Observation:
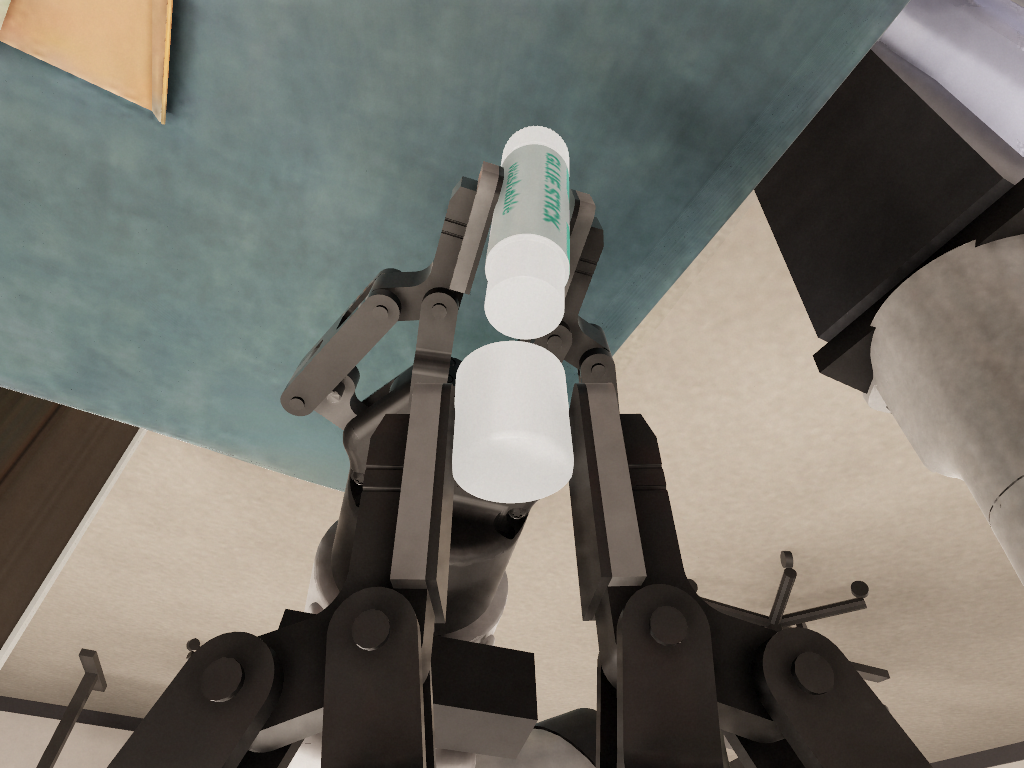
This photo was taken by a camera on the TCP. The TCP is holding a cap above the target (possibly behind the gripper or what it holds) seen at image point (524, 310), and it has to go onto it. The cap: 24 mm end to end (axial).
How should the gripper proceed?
Swing the cap's rear end 5° left, pivoting on its leading end. Shift the cap 2 mm right and 4 mm to the far side. Then slide it straight on.
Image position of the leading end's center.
(510, 379)
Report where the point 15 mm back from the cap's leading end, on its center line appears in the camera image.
(512, 435)
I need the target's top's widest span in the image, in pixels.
80
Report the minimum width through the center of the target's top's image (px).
62
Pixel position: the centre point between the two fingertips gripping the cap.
(513, 439)
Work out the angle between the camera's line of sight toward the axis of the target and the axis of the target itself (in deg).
39
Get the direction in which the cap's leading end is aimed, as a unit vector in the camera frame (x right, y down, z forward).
[-0.02, -0.74, 0.67]
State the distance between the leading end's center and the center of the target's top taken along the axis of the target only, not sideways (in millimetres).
28
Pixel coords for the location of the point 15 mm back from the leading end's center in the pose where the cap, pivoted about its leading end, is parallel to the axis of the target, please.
(506, 433)
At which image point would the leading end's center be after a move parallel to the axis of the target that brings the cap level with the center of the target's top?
(517, 297)
